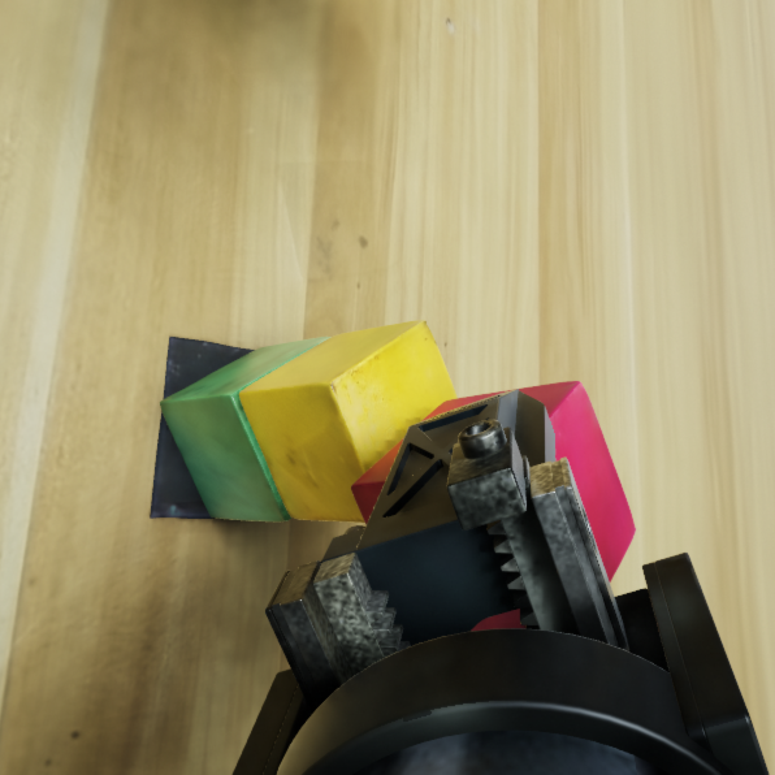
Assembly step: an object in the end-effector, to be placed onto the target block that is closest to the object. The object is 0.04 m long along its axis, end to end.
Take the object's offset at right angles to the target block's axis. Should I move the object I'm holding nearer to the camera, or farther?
I should move it farther.

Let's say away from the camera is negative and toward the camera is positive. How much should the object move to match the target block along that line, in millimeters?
-5.1 mm

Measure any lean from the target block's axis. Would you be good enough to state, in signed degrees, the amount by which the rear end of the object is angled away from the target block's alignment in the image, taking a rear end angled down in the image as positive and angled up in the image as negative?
-3°

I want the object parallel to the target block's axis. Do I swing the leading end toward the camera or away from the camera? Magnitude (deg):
Away, 6 degrees

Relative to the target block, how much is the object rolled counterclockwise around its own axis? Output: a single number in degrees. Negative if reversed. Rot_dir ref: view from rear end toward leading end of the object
0

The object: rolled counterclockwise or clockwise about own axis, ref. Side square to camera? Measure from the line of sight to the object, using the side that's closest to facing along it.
Counterclockwise
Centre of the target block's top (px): (409, 416)
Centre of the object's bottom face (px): (430, 513)
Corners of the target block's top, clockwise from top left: (326, 383), (428, 316), (478, 444), (388, 527)

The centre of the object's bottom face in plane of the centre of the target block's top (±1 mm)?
No
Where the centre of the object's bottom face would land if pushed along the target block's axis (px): (392, 511)
